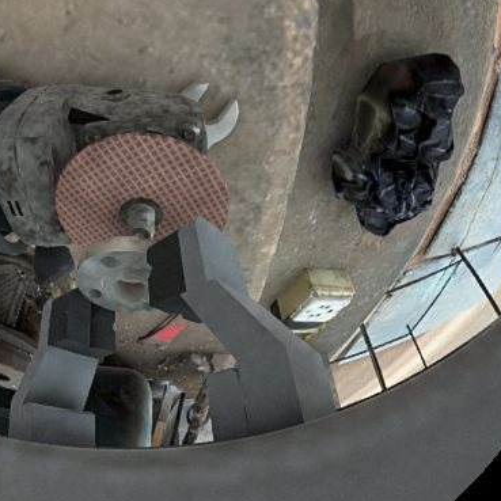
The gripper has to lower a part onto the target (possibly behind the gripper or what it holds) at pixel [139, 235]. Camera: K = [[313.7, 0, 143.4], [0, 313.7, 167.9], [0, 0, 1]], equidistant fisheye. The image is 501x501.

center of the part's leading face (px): [131, 272]
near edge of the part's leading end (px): [134, 236]
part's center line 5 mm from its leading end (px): [129, 286]
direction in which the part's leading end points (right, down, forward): [0.05, -0.55, 0.83]
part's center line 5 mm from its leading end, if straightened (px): [130, 286]
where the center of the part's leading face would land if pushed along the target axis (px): [135, 227]
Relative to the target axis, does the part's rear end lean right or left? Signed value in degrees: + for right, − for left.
0
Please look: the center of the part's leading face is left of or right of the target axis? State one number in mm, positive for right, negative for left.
-1.5
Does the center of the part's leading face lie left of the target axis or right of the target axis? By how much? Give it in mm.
left, 1.5 mm
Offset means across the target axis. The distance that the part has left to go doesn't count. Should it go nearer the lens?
No
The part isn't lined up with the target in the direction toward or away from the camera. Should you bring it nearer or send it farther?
Farther
